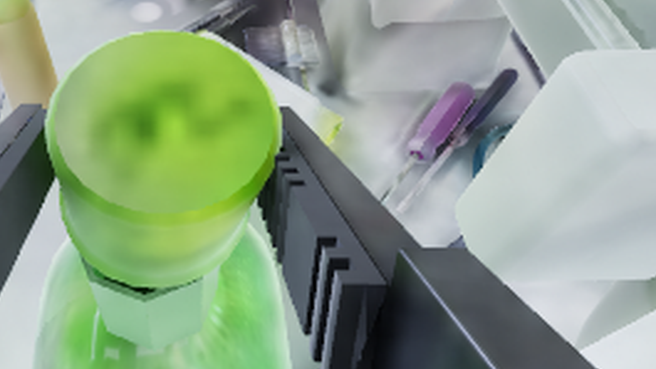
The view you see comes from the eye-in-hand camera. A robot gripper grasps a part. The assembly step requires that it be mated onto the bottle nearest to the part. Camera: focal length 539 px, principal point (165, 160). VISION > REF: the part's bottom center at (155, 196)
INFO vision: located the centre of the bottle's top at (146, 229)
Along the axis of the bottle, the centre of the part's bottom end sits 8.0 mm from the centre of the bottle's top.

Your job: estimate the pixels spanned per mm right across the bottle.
4.9

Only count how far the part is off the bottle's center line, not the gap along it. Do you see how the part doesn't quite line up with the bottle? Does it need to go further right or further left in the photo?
It needs to go further left.

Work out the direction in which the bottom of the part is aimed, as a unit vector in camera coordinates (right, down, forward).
[-0.01, 0.46, 0.89]

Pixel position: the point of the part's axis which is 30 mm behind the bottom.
(152, 114)

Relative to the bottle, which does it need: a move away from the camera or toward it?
toward

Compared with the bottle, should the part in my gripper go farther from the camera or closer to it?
It should go closer to the camera.

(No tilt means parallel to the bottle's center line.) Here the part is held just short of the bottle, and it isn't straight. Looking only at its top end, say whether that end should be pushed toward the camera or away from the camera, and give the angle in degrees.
Away from the camera, 9°

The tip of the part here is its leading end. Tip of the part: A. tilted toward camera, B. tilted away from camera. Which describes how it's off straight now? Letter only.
B

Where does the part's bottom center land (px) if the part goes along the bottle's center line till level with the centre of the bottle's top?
(157, 216)

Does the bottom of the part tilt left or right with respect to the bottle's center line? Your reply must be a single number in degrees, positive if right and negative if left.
-1

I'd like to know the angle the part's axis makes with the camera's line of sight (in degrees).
24°
